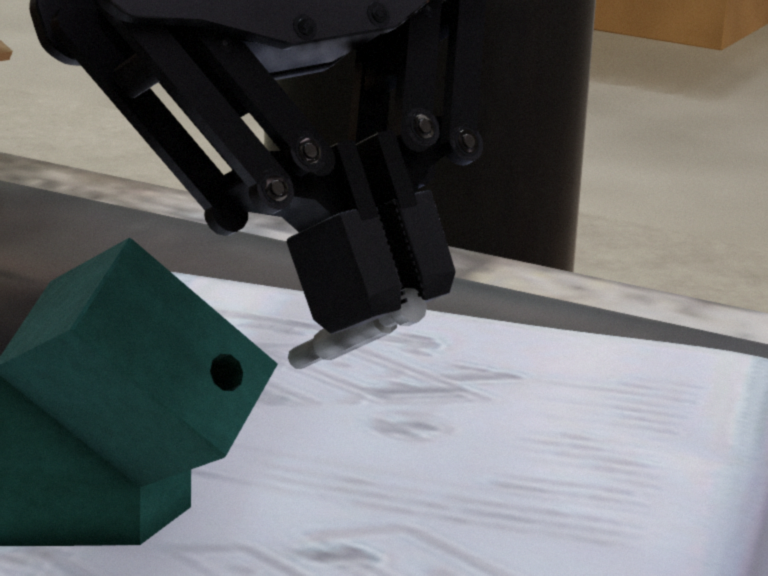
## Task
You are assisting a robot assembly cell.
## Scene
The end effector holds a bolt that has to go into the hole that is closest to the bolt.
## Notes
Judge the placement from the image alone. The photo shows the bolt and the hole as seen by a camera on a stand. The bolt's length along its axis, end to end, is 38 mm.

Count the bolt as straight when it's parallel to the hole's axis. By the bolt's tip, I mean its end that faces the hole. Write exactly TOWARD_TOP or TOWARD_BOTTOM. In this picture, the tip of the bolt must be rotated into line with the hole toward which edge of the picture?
TOWARD_TOP

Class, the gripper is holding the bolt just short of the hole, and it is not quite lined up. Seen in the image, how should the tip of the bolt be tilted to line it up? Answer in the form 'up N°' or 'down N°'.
up 2°

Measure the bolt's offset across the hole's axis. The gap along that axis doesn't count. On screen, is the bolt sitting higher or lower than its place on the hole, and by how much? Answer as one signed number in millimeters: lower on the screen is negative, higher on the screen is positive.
-2.7 mm

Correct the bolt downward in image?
No

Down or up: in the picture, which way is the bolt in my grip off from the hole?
down

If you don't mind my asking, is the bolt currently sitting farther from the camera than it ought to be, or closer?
farther
